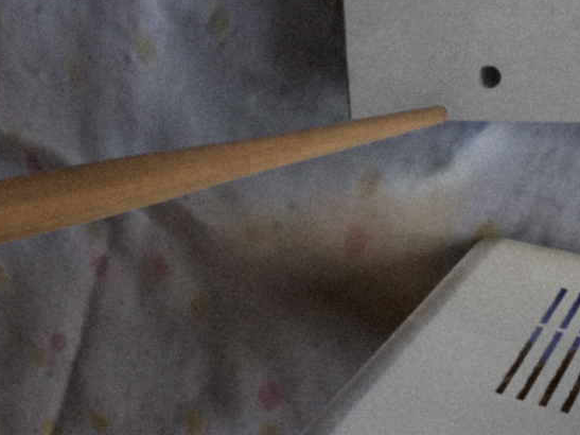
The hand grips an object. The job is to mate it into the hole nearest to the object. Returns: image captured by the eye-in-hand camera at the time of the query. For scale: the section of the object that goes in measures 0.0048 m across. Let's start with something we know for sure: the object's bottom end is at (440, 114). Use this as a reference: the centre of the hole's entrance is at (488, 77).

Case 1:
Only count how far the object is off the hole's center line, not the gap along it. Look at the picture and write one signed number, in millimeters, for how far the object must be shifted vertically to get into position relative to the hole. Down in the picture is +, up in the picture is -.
-2 mm
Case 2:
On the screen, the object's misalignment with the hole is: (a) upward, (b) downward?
(b) downward
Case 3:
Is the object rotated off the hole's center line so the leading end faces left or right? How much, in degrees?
3° right
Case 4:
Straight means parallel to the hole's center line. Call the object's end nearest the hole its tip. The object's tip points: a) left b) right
b
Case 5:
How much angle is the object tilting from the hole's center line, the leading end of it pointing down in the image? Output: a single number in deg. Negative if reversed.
+10
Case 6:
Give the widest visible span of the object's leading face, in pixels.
19
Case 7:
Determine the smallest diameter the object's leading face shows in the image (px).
18
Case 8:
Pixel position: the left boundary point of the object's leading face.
(431, 112)
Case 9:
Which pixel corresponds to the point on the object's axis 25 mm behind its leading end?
(403, 122)
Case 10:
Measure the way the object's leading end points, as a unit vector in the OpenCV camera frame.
[0.62, -0.15, 0.77]
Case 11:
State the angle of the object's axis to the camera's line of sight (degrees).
19
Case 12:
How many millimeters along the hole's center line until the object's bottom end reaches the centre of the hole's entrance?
33 mm
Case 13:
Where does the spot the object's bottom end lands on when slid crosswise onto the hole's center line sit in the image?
(451, 109)
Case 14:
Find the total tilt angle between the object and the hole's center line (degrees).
11
